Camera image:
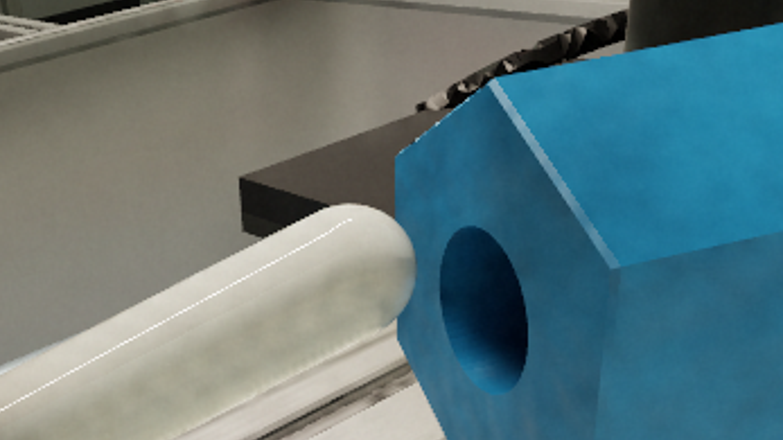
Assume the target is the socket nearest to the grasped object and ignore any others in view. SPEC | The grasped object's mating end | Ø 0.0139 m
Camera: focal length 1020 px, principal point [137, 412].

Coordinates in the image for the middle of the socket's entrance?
[480, 311]

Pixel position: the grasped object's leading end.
[409, 240]

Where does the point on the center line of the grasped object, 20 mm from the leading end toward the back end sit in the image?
[226, 334]

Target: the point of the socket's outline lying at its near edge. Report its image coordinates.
[525, 305]

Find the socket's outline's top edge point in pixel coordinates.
[464, 226]

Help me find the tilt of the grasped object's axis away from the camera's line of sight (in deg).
82

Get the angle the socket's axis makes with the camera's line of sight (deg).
63

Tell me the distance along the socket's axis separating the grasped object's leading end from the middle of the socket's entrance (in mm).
6.4

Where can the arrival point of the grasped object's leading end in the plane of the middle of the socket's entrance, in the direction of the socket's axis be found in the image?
[469, 227]

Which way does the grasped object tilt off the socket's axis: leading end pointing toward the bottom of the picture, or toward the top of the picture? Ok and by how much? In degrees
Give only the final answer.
15 degrees up

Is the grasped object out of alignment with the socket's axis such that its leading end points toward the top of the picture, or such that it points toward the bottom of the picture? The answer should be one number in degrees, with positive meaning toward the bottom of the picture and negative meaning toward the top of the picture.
-15

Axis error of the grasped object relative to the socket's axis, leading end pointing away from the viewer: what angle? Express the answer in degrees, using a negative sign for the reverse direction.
-17

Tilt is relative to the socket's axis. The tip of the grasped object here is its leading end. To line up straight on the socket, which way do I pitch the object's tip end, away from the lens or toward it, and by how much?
Away from the lens, 17°

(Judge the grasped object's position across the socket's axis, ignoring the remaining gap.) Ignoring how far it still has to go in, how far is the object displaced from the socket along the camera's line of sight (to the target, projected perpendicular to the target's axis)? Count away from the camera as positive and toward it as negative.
-1.1 mm

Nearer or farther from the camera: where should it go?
farther

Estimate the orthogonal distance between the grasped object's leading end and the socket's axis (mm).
8.4

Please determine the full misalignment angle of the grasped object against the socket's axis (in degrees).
23
